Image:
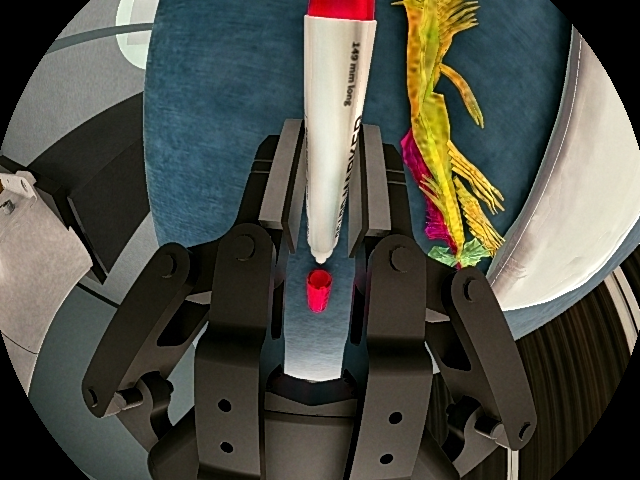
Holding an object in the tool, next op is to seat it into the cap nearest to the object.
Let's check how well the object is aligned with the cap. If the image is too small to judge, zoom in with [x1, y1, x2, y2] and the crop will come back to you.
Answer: [260, 220, 360, 320]
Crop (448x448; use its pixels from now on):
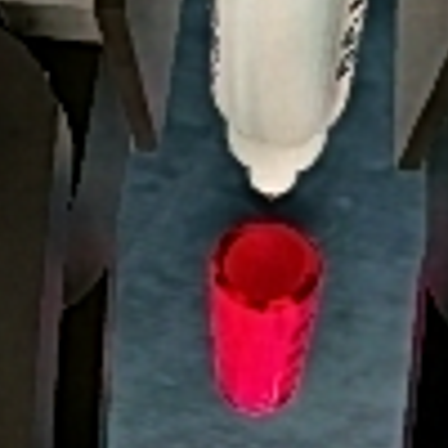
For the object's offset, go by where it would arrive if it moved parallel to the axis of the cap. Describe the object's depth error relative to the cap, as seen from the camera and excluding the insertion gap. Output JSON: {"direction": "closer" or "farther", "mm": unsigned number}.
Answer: {"direction": "farther", "mm": 3}
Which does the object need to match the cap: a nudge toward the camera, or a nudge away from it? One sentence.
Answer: It needs a nudge toward the camera.
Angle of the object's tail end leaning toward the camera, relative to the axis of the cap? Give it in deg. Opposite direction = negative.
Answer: 14.2
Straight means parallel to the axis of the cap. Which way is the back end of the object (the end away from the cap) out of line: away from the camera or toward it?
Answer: Toward it
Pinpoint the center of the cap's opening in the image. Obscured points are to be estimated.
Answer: [266, 265]
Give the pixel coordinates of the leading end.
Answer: [271, 193]
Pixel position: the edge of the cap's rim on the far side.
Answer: [268, 230]
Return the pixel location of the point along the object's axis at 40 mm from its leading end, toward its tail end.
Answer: [283, 47]
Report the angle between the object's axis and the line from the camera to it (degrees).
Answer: 23.2°
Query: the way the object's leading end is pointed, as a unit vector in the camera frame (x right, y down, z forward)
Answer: [-0.03, 0.48, 0.87]
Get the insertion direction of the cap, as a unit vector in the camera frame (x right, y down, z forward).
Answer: [-0.04, 0.68, 0.73]
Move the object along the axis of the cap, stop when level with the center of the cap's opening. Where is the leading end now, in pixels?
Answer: [266, 249]
